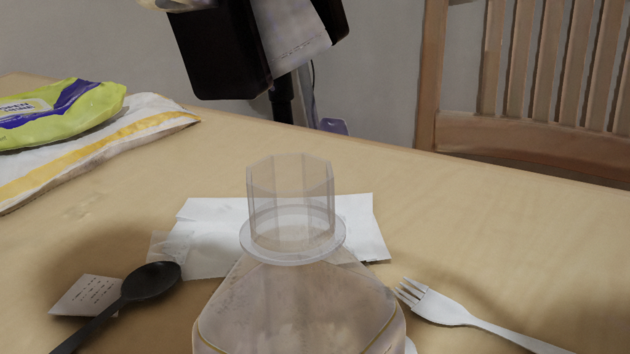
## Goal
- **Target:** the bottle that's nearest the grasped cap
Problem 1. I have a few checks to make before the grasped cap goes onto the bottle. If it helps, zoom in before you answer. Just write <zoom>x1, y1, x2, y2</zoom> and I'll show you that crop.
<zoom>150, 0, 450, 300</zoom>
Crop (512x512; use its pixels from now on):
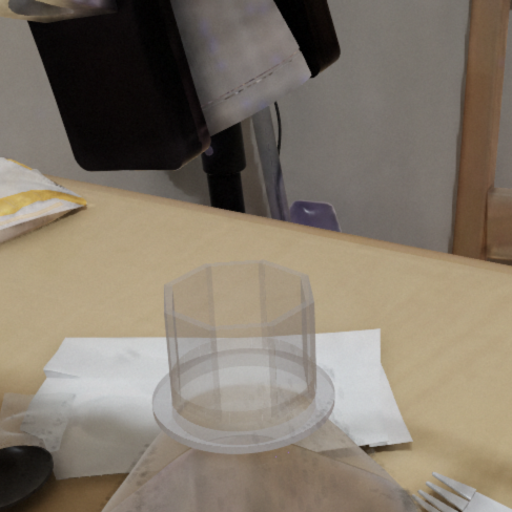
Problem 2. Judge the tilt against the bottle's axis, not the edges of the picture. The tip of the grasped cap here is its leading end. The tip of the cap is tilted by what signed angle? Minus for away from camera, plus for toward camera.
+13°
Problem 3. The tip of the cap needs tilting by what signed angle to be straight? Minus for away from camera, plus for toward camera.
-13°
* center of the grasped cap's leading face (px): (221,118)
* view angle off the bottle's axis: 63 deg
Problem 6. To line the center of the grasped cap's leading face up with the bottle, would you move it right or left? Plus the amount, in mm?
0.9 mm right
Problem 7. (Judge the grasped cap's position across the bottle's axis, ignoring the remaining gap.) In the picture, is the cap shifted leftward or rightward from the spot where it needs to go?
It's shifted leftward.
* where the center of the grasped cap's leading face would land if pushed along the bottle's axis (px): (232,285)
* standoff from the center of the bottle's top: 30.0 mm
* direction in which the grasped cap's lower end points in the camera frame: [0.44, 0.86, 0.25]
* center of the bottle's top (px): (237,293)
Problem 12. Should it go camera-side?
Yes.
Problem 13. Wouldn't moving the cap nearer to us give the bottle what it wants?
Yes
